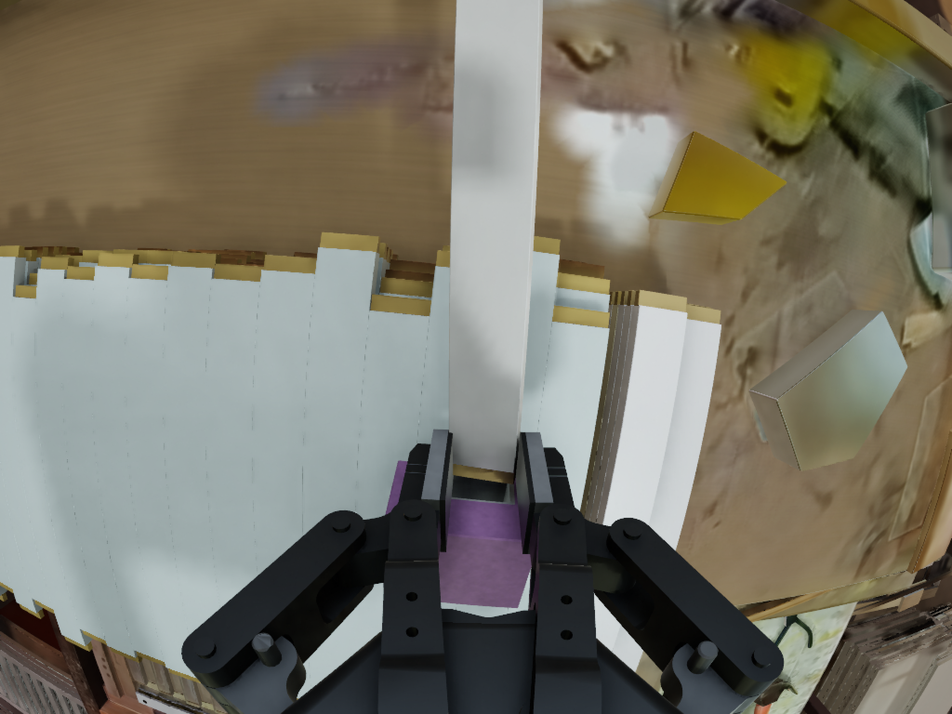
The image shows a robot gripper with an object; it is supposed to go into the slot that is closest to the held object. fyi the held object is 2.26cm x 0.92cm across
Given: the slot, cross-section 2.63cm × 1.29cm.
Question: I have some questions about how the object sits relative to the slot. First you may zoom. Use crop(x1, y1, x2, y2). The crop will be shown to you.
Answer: crop(360, 270, 620, 530)
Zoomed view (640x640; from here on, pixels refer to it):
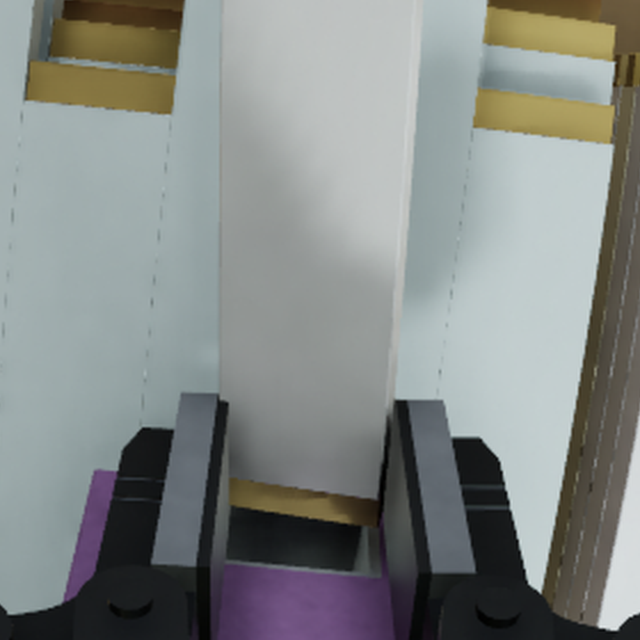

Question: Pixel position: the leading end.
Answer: (303, 507)

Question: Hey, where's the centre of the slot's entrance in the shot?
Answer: (279, 534)

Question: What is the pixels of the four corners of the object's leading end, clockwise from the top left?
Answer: (230, 486), (383, 509), (378, 529), (222, 505)

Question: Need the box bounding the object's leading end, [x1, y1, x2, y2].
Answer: [222, 486, 383, 529]

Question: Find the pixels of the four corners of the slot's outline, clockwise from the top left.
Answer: (193, 497), (366, 514), (369, 573), (185, 555)

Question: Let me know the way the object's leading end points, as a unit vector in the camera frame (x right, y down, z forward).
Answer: [-0.03, 0.92, 0.39]

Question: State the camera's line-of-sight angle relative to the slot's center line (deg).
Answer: 48°

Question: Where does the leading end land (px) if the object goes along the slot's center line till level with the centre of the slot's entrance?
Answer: (297, 538)

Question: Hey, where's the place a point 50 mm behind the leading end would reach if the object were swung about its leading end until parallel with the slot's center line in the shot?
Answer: (354, 194)

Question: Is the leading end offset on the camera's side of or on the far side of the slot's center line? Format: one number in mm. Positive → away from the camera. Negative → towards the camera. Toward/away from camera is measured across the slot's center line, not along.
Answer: -0.1

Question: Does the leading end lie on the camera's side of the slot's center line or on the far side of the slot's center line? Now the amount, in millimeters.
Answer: camera's side, 0.1 mm

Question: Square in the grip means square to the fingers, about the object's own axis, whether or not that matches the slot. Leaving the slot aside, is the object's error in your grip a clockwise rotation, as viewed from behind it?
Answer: Yes

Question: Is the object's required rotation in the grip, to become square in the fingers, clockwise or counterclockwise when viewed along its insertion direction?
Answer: Counterclockwise

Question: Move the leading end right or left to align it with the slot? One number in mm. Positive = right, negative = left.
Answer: -2.8

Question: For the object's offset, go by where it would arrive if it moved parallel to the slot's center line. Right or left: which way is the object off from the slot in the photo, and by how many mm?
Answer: Right, 2.8 mm

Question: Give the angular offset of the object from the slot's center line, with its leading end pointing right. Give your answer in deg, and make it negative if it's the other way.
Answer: 6

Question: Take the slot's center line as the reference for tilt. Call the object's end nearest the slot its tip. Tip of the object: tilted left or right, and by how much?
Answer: Right by 6°

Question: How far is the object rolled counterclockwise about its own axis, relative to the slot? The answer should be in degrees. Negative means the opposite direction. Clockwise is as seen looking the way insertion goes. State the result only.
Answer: -12

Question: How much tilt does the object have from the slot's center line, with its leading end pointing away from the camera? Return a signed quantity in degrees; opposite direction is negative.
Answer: -3

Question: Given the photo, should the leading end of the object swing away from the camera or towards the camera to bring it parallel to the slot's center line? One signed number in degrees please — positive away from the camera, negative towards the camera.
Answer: 3

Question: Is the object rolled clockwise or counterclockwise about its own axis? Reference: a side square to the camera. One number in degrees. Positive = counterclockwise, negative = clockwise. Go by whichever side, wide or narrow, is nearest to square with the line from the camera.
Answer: -10
